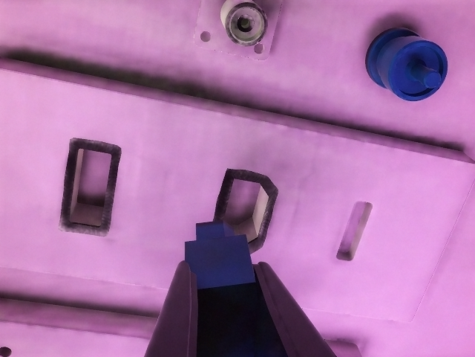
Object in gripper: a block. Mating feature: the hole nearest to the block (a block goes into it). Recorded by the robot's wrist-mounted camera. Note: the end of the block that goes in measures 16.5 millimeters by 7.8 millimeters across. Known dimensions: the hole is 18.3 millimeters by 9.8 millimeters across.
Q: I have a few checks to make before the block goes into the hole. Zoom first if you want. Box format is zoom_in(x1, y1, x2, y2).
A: zoom_in(100, 130, 320, 350)
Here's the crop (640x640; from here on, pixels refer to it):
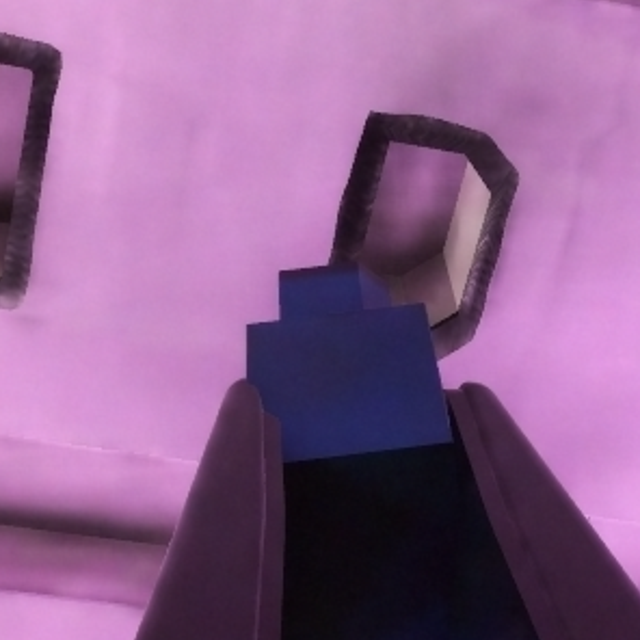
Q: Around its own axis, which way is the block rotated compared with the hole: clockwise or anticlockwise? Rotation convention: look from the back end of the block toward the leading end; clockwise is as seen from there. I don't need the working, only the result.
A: Anticlockwise
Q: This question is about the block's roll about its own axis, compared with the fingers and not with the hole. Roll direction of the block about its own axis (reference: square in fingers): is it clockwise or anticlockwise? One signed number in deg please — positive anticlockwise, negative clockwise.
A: 9
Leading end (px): (343, 361)
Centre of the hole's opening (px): (420, 247)
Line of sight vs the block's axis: 32°
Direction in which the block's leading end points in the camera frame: [-0.09, -0.41, 0.91]
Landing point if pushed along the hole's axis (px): (331, 261)
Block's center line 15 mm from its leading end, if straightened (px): (357, 483)
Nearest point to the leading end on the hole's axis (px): (443, 345)
